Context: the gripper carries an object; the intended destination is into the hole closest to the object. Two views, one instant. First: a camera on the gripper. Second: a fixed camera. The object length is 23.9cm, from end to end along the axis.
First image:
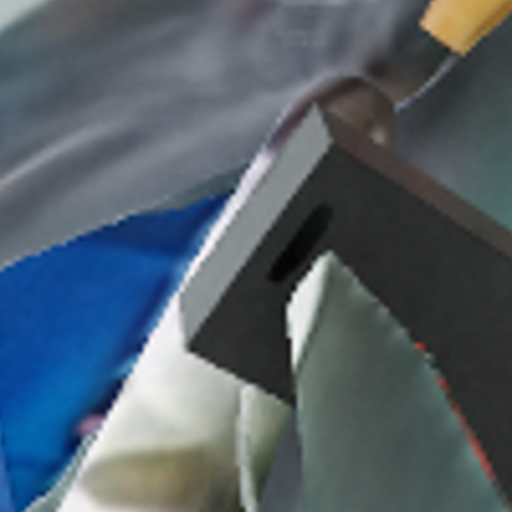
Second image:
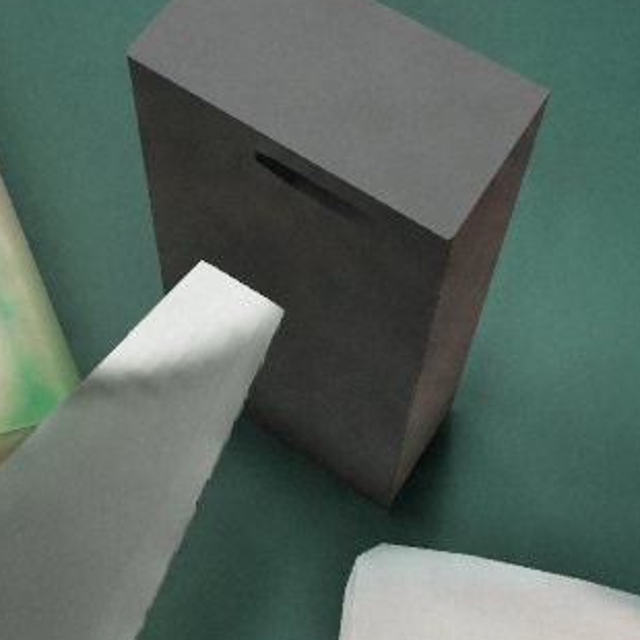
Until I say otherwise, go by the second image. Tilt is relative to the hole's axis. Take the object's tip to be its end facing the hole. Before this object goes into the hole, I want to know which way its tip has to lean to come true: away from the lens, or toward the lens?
Away from the lens

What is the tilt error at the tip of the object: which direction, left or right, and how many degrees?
Left, 4°

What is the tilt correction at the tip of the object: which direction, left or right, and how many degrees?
Right, 4°
